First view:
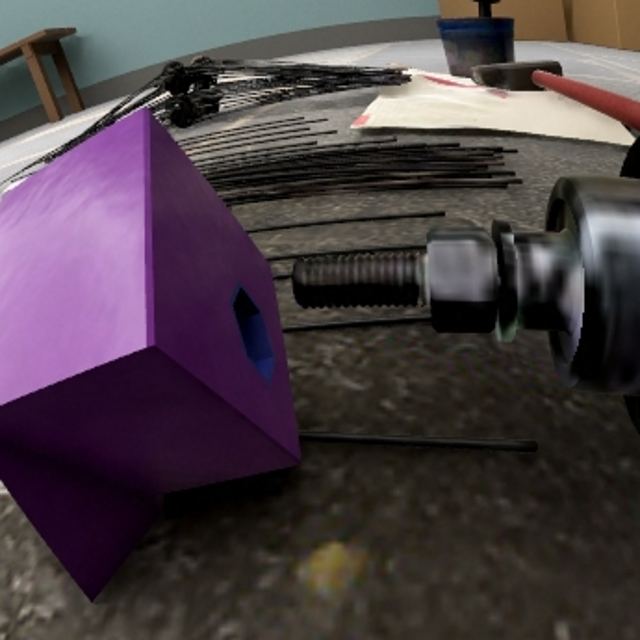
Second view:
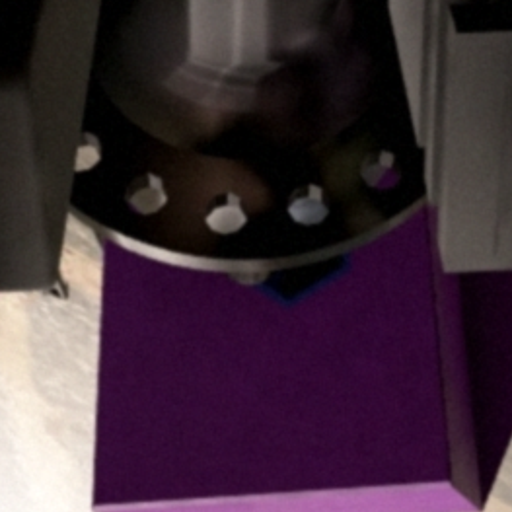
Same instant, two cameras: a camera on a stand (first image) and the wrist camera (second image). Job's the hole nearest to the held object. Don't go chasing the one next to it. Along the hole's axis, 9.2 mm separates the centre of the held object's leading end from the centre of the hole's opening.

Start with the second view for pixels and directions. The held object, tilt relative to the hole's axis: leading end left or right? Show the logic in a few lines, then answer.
Leading end at [250, 254]
50 mm back along its center line: [246, 37]
If it were straight, that would be at [97, 101]
The difference has a component of 139.6 px right
At about 11.28 px/mm, that's 139.6 / 11.28 = 12.4 mm
Its rear end leans asin(12.4 / 50) = 14° that way, so its leading end points left
Answer: Left
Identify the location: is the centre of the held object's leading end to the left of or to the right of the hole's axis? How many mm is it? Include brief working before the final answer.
Leading end at [250, 254], hole at [290, 235]
Gap along the axis ≈ 9.2 mm
Pushed straight in, it lands at [269, 274]
Its miss has a component of 20.9 px left
Scale that way ≈ 7.94 px/mm
Offset = 20.9 / 7.94 = 2.6 mm
Answer: Left, 2.6 mm
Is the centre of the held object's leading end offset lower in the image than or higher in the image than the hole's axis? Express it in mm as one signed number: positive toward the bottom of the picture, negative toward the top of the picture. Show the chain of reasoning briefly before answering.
Leading end at [250, 254], hole at [290, 235]
Gap along the axis ≈ 9.2 mm
Pushed straight in, it lands at [269, 274]
Its miss has a component of 37.5 px toward the bottom of the picture
Scale that way ≈ 8.31 px/mm
Offset = 37.5 / 8.31 = 4.5 mm
Answer: 4.5
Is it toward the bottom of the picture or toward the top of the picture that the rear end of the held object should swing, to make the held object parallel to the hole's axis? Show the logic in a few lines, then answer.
Leading end at [250, 254]
50 mm back along its center line: [246, 37]
If it were straight, that would be at [97, 101]
The difference has a component of 59.2 px toward the top of the picture
At about 11.08 px/mm, that's 59.2 / 11.08 = 5.3 mm
Its rear end leans asin(5.3 / 50) = 6° that way, so its leading end points toward the bottom of the picture
Answer: Down
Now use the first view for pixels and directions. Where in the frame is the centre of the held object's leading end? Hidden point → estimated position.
[297, 283]
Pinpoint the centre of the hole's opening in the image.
[254, 332]
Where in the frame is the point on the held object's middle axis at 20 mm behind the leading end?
[436, 279]
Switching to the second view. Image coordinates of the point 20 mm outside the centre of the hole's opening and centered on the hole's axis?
[248, 186]
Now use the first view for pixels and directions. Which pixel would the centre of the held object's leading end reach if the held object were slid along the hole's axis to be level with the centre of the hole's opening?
[240, 303]
